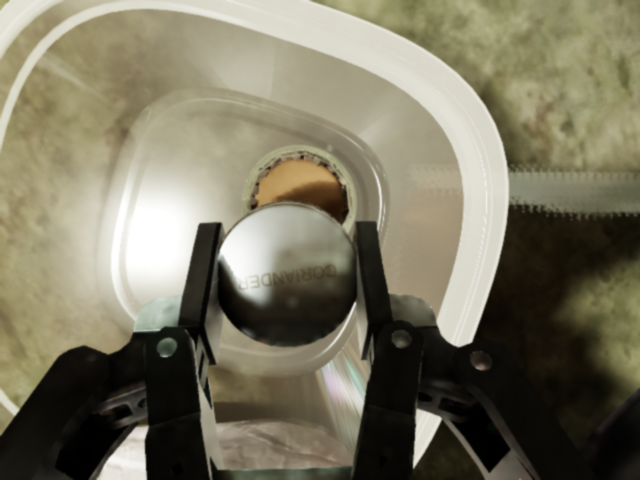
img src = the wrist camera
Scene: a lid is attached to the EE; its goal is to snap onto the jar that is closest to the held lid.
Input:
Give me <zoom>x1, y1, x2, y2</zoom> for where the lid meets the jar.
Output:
<zoom>110, 30, 480, 400</zoom>
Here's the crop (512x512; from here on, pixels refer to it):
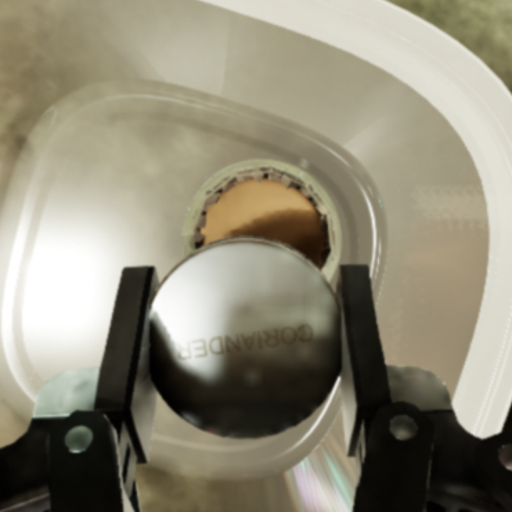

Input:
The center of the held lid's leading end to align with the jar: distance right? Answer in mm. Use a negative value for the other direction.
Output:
4

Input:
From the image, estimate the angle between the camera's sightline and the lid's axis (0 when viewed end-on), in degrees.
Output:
9 deg

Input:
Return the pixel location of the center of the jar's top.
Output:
(261, 245)

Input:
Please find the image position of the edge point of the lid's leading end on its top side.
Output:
(246, 235)

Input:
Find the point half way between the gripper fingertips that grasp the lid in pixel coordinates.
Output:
(245, 288)

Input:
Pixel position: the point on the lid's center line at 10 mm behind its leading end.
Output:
(245, 338)

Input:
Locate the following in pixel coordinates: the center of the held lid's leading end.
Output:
(246, 331)

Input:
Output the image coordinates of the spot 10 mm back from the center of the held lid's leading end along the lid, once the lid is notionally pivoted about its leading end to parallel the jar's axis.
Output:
(245, 341)

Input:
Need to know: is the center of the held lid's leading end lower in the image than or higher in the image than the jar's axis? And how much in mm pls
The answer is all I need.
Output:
Lower, 20 mm

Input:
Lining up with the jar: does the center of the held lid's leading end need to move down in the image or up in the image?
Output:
Up

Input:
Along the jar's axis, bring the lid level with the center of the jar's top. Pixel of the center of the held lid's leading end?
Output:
(247, 327)

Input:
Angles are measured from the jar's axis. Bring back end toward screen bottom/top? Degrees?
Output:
Toward screen bottom, 4°

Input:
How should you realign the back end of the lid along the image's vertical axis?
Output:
Tilt it down
